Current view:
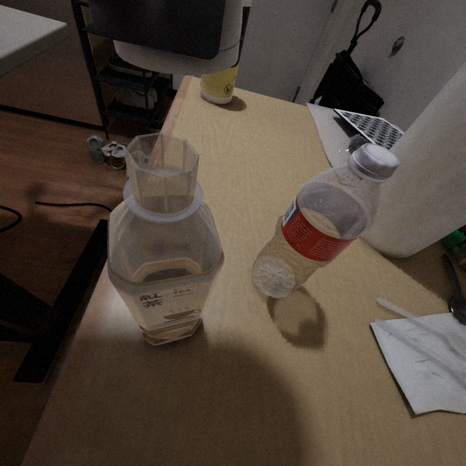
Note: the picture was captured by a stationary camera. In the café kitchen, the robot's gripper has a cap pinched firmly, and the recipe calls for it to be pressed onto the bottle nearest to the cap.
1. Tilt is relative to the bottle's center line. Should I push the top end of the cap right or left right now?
Right
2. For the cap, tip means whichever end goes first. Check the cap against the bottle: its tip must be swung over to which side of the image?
Left
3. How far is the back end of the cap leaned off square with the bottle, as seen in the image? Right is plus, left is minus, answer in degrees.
-6°
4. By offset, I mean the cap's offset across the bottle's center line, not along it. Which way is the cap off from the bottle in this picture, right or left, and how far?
Right, 5 mm
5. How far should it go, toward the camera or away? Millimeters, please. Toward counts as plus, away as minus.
+2 mm
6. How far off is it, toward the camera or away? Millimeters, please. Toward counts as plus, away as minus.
-2 mm
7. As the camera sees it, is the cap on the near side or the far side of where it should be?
the far side
